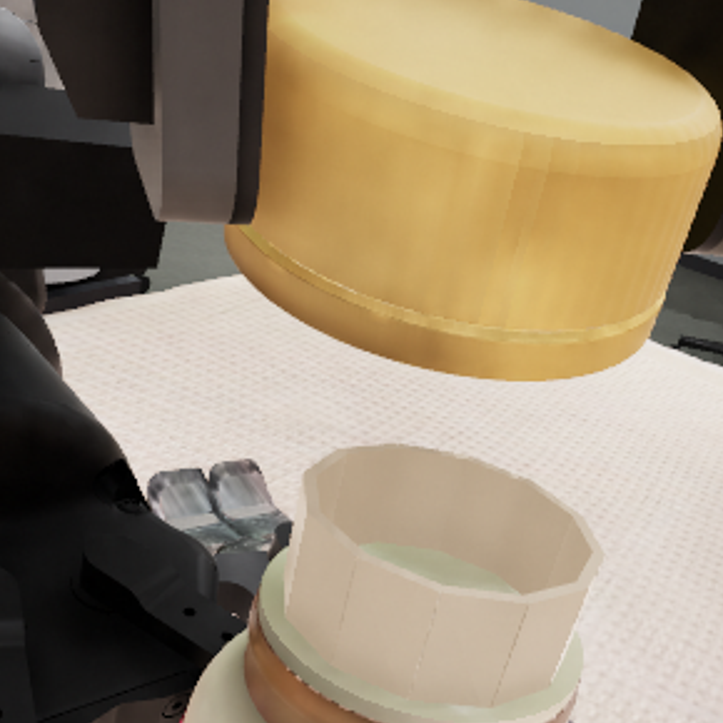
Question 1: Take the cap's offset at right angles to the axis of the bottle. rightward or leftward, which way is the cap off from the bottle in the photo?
leftward
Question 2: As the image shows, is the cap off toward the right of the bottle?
No
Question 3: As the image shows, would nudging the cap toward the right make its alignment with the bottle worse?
No
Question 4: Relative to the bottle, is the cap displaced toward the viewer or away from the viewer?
Toward the viewer
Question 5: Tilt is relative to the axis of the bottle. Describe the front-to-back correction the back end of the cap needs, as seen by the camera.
Leaning away from the camera
